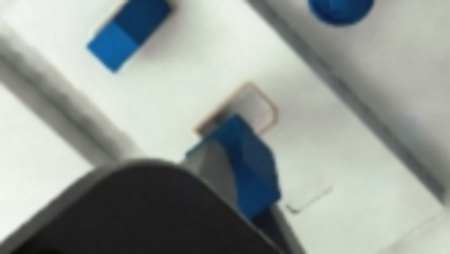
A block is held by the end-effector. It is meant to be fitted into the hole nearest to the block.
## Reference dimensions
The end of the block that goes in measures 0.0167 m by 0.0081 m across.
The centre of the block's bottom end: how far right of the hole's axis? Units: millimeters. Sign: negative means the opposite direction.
-2.2
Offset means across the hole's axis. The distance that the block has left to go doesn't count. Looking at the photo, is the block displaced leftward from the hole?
Yes
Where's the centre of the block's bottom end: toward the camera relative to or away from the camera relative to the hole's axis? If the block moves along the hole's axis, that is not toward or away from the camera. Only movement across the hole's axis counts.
Toward
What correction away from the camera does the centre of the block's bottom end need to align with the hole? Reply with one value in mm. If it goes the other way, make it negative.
1.2
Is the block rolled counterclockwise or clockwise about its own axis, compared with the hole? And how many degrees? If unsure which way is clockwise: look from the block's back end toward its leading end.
Clockwise, 3 deg
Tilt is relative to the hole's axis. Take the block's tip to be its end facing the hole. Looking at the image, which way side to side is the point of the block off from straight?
Left
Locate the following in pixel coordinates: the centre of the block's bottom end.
[221, 143]
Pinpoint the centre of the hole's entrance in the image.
[237, 124]
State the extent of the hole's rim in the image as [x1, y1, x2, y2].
[198, 88, 272, 154]
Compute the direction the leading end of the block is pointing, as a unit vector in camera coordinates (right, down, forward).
[0.02, -0.45, 0.89]
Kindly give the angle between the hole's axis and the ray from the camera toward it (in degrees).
28 deg
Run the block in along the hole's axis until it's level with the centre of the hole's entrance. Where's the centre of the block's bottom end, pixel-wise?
[230, 117]
